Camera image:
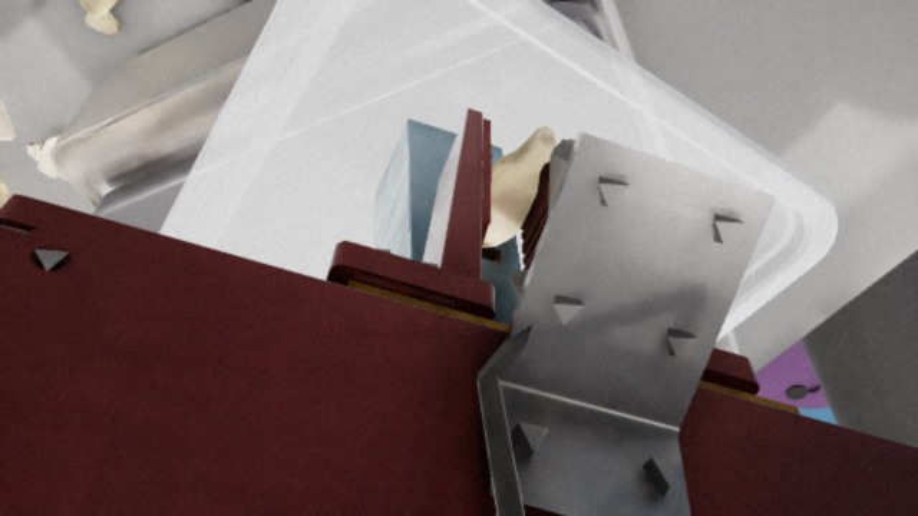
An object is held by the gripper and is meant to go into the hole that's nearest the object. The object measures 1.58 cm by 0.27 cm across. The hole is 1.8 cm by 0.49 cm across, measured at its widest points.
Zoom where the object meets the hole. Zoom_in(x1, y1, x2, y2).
zoom_in(350, 90, 570, 310)
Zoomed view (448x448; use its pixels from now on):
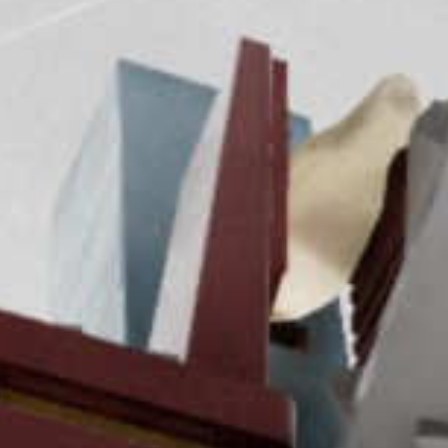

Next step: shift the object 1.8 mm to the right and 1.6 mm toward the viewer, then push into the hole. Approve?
Not yet. That move goes the wrong way. Tilt the object's tail end 8° toward the viewer, pivoting on its leading end. Turn it 5° clockwise, as seen from its tail end. Shift the object 1.8 mm to the left and 1.6 mm toward the viewer. Then guide it straight in.

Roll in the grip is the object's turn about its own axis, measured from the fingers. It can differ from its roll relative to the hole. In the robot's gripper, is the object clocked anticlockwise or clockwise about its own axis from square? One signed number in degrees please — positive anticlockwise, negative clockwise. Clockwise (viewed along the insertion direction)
12
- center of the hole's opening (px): (242, 321)
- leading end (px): (263, 313)
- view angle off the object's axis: 62°
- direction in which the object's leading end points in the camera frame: [-0.45, 0.74, 0.50]
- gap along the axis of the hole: 1.6 mm
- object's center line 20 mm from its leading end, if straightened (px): (333, 192)
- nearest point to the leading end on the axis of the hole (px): (247, 312)
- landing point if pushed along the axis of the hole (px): (258, 322)
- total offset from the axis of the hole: 2.4 mm
